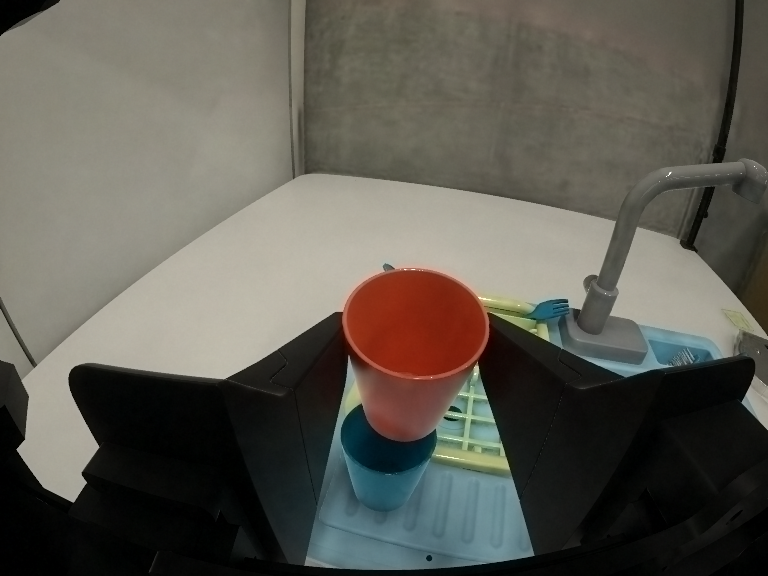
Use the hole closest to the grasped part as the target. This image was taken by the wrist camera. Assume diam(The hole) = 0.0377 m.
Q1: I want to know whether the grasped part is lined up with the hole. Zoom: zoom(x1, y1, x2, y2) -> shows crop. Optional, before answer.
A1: zoom(250, 210, 580, 540)
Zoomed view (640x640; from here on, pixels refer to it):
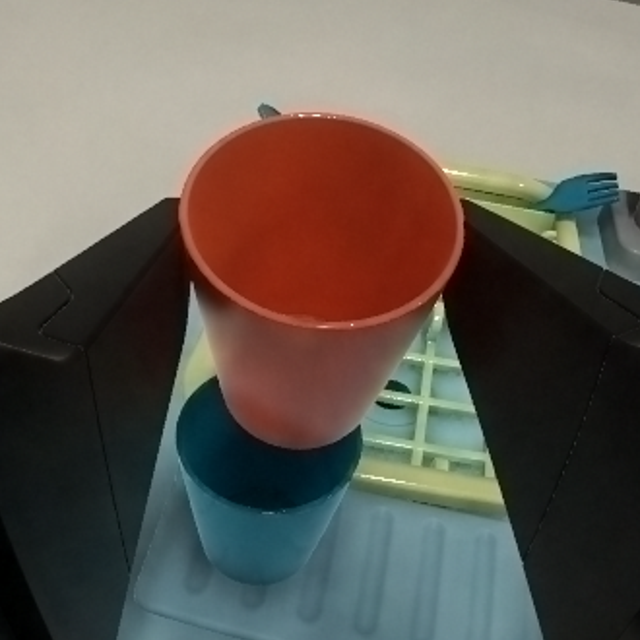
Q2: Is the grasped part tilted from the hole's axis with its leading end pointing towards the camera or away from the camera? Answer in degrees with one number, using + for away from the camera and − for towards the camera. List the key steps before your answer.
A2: Leading end at (298, 380)
50 mm back along its center line: (322, 219)
If it were straight, that would be at (323, 176)
The difference has a component of 38.0 px towards the camera
At about 3.93 px/mm, that's 38.0 / 3.93 = 9.7 mm
Its top leans asin(9.7 / 50) = 11° that way, so its leading end points away from the camera
Answer: +11
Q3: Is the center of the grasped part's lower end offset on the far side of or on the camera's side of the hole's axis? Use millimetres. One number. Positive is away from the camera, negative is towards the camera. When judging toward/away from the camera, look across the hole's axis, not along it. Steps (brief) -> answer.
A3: Leading end at (298, 380), hole at (269, 433)
Gap along the axis ≈ 17.6 mm
Pushed straight in, it lands at (291, 429)
Its miss has a component of 6.0 px away from the camera
Scale that way ≈ 3.69 px/mm
Offset = 6.0 / 3.69 = 1.6 mm
Answer: +1.6
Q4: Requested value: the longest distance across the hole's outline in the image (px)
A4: 176
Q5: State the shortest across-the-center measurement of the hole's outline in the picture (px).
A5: 141
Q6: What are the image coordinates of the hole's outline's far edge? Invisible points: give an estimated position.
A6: (278, 367)
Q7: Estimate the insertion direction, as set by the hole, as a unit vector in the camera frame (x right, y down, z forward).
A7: [-0.04, 0.84, 0.54]
